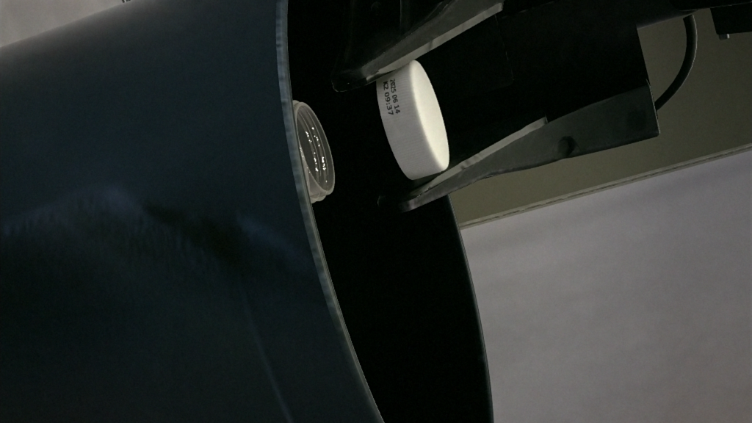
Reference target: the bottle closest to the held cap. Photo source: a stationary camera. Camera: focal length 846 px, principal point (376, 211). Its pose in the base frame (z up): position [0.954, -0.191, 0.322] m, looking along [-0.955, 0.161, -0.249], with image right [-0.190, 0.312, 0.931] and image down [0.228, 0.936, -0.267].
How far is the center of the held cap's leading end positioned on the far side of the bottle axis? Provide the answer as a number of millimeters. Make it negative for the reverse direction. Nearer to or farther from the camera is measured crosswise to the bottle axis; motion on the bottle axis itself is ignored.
-4.9
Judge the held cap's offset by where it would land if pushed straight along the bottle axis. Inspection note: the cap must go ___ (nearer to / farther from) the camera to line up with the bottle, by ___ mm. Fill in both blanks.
Farther from, 4.9 mm
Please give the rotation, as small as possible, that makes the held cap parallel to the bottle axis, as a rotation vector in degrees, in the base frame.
[0, -2, 0]
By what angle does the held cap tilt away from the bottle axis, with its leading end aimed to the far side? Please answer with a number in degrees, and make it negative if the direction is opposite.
+2
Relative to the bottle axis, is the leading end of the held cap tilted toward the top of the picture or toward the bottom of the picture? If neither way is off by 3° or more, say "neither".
neither
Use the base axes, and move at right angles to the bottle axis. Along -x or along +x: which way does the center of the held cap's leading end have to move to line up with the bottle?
-x
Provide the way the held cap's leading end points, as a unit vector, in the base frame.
[-0.03, -0.01, -1.00]
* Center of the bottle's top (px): (316, 148)
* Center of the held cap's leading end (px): (397, 124)
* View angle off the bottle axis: 73°
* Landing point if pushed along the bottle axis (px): (312, 151)
